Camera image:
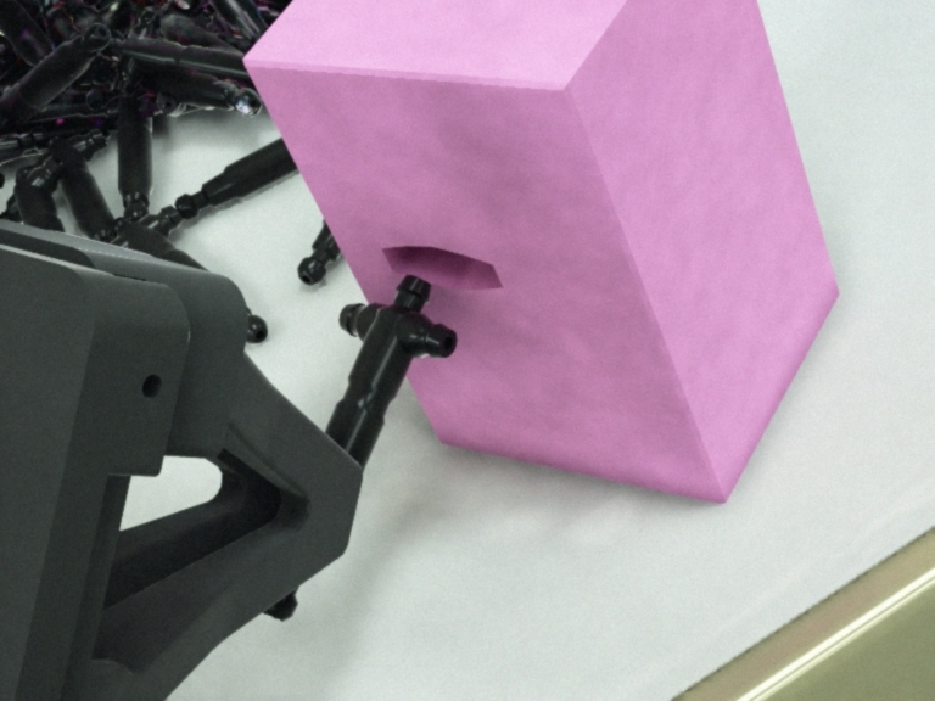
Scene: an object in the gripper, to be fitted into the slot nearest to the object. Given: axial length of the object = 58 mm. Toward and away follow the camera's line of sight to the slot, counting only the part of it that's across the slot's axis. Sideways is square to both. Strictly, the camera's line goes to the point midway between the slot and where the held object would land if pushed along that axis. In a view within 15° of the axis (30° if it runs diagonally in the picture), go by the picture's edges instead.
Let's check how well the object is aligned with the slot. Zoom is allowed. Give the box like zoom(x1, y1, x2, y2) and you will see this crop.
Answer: zoom(30, 141, 590, 701)
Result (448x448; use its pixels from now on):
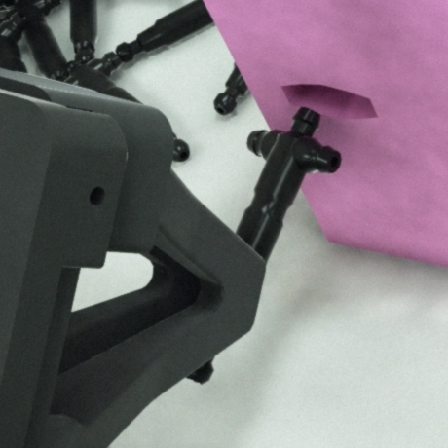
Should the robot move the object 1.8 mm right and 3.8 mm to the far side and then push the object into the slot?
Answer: Not yet. That move goes the wrong way. Swing the object's rear end 12 degrees left and 18 degrees to the near side, pivoting on its leading end. Move the object 1.8 mm right and 3.8 mm to the near side. Then push it straight in.
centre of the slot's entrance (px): (328, 101)
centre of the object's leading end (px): (310, 111)
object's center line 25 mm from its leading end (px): (261, 225)
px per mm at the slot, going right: 5.0
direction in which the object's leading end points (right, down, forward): [0.38, -0.90, 0.20]
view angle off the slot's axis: 58 degrees
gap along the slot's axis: 2.1 mm
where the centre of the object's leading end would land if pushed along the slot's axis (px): (315, 104)
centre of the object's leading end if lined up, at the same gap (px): (323, 108)
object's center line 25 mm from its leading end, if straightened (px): (245, 202)
